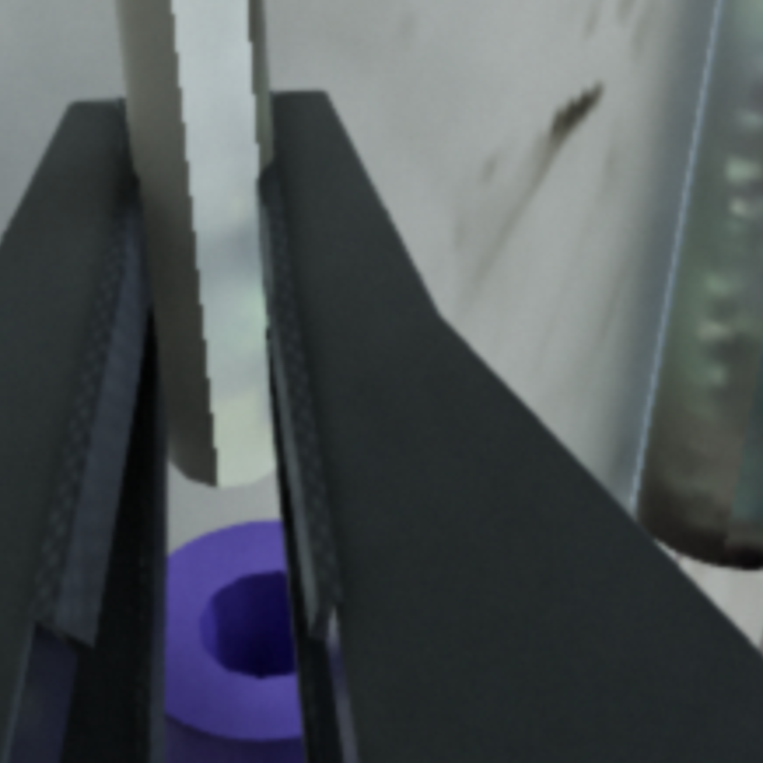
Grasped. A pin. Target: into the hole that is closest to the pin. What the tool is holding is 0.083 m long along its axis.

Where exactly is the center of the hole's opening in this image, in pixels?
(269, 623)
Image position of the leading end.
(227, 437)
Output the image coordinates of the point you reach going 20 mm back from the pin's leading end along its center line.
(209, 239)
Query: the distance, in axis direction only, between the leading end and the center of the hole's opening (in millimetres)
16
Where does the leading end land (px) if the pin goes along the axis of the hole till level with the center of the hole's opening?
(241, 601)
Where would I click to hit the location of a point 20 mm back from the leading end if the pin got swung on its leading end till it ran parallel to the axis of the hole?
(209, 211)
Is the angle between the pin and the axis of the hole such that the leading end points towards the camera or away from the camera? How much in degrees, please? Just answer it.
8 deg away
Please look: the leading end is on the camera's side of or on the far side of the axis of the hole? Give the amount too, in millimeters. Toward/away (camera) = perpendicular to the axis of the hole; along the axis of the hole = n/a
3 mm to the far side
